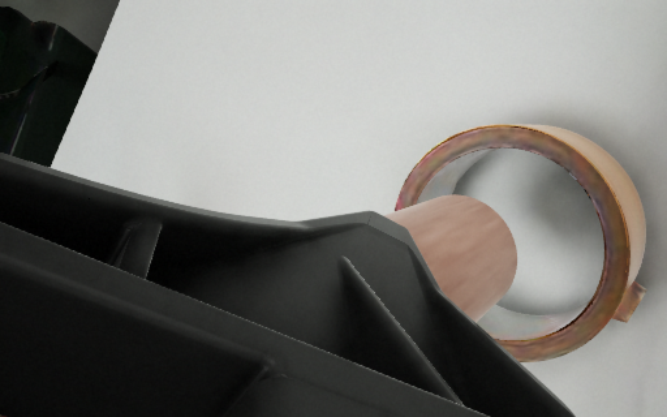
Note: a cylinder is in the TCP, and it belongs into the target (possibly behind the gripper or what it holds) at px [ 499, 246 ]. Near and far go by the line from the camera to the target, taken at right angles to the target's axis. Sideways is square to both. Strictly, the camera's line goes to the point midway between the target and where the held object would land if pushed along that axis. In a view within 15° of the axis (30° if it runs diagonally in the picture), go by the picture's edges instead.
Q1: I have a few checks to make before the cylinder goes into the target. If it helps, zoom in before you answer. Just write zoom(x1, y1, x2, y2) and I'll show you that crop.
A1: zoom(267, 17, 667, 417)
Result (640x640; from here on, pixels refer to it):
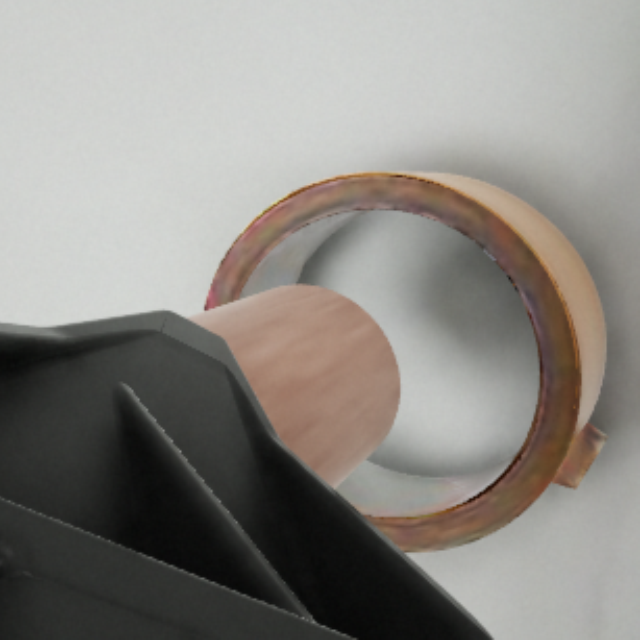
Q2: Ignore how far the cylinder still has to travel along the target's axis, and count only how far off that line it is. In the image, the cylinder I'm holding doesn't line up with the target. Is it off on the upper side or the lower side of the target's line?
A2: upper
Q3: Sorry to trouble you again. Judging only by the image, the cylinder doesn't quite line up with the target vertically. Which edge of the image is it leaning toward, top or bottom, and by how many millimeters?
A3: Top, 5 mm
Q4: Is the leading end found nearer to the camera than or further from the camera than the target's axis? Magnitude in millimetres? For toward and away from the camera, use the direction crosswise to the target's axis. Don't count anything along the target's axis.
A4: 4 mm further
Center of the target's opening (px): [371, 367]
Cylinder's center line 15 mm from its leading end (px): [279, 393]
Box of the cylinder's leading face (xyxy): [217, 284, 401, 471]
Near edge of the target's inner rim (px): [519, 288]
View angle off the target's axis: 21 degrees
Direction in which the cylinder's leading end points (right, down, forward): [0.53, -0.14, 0.84]
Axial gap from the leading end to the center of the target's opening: 28 mm
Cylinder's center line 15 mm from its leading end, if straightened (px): [278, 392]
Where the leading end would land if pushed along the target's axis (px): [346, 357]
